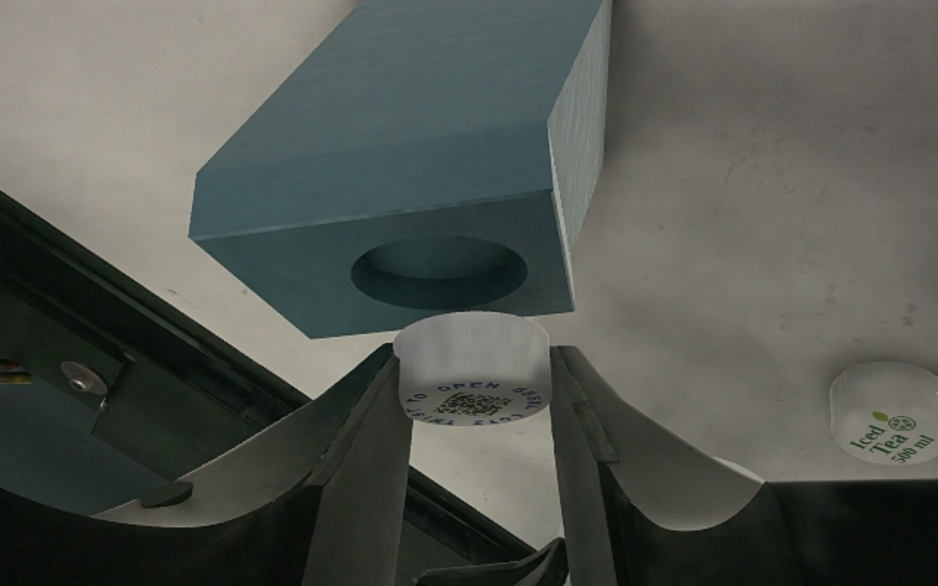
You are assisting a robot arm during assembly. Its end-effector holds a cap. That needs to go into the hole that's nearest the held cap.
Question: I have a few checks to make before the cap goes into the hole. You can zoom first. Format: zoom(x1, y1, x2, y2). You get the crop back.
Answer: zoom(230, 140, 670, 580)
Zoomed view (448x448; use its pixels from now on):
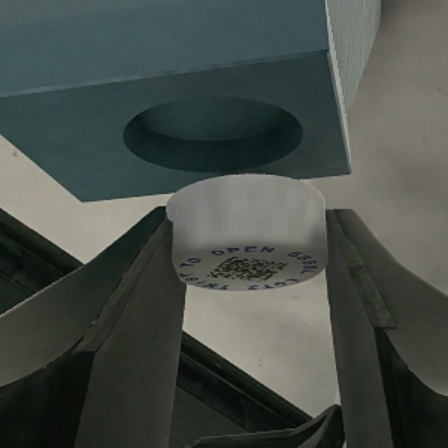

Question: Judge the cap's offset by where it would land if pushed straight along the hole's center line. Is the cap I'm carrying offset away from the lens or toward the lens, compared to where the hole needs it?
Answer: It's offset away from the lens.

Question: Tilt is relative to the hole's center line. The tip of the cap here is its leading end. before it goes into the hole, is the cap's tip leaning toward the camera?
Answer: no

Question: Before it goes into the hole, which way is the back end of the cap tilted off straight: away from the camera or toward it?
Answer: The back end is tilted 3° toward the camera.

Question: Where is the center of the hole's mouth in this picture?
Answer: (213, 138)

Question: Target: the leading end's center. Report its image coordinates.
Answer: (245, 206)

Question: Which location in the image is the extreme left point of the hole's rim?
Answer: (123, 141)

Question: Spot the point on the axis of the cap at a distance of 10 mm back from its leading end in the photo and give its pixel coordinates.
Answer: (247, 257)

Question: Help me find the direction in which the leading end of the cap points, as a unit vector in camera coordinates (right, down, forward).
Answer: [-0.03, -0.90, 0.44]

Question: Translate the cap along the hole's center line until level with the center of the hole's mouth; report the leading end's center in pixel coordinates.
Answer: (243, 144)

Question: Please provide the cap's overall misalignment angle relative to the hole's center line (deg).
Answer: 3
